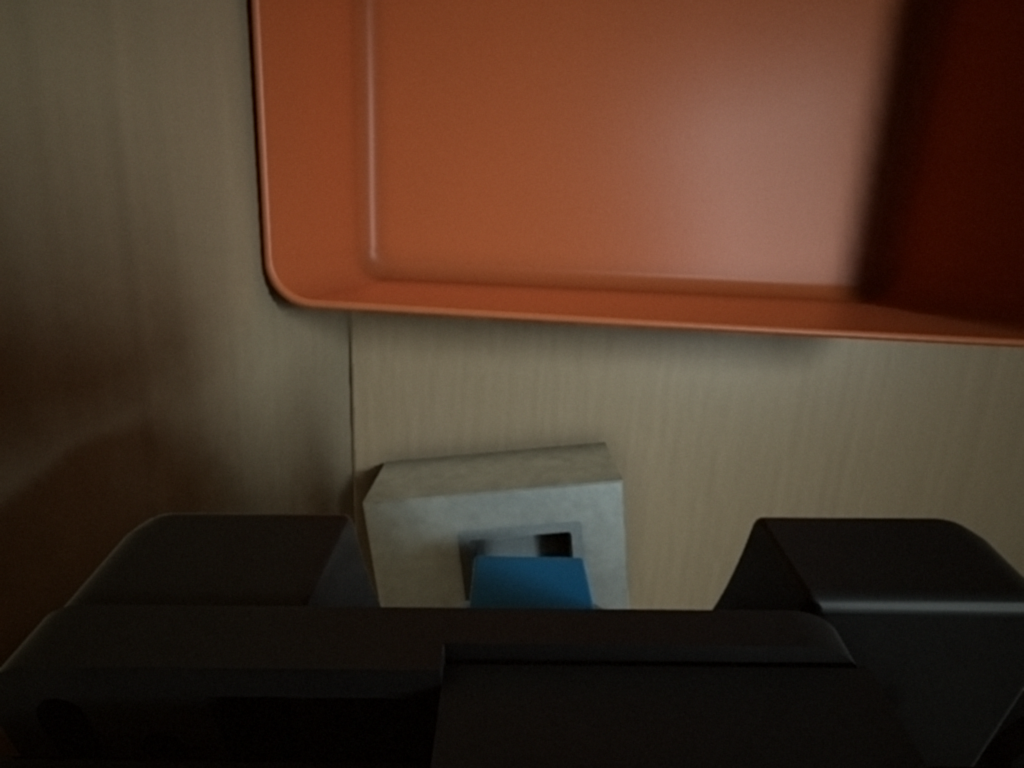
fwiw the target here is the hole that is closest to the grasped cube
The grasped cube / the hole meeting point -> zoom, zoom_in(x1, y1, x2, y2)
zoom_in(310, 450, 620, 760)
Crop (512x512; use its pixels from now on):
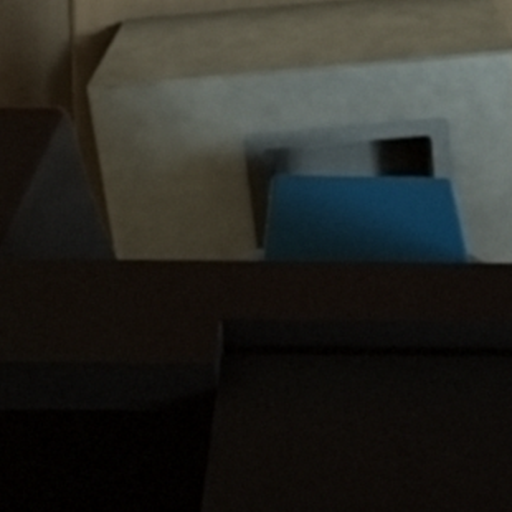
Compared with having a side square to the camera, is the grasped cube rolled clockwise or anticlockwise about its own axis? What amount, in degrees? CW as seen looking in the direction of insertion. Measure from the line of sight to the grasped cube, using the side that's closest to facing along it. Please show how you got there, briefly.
Across its leading end, its midline runs from (271, 249) to (447, 253)
Square to the camera, that would run from (271, 254) to (447, 248)
So it's rolled about 4° clockwise
Answer: Clockwise, 4°
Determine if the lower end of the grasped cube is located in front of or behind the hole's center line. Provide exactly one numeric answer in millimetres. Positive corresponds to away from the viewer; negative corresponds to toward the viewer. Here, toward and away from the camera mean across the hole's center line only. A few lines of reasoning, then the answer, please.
Leading end at (359, 251), hole at (354, 216)
Gap along the axis ≈ 24.4 mm
Pushed straight in, it lands at (356, 174)
Its miss has a component of 41.8 px toward the viewer
Scale that way ≈ 4.57 px/mm
Offset = 41.8 / 4.57 = 9.1 mm
Answer: -9.1
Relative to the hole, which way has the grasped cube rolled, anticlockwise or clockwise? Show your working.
Across its leading end, its midline runs from (271, 249) to (447, 253)
Matched to the hole, that would run from (272, 258) to (447, 244)
So it's rolled about 7° clockwise
Answer: Clockwise
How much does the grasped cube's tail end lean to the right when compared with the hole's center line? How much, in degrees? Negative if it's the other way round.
0
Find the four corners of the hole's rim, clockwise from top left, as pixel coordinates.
(262, 149), (431, 134), (442, 280), (280, 294)
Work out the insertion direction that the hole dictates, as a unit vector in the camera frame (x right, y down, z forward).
[0.00, -0.24, 0.97]
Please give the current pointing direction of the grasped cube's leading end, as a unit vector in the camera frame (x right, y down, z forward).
[0.00, -0.25, 0.97]
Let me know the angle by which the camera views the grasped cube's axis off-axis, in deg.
36°
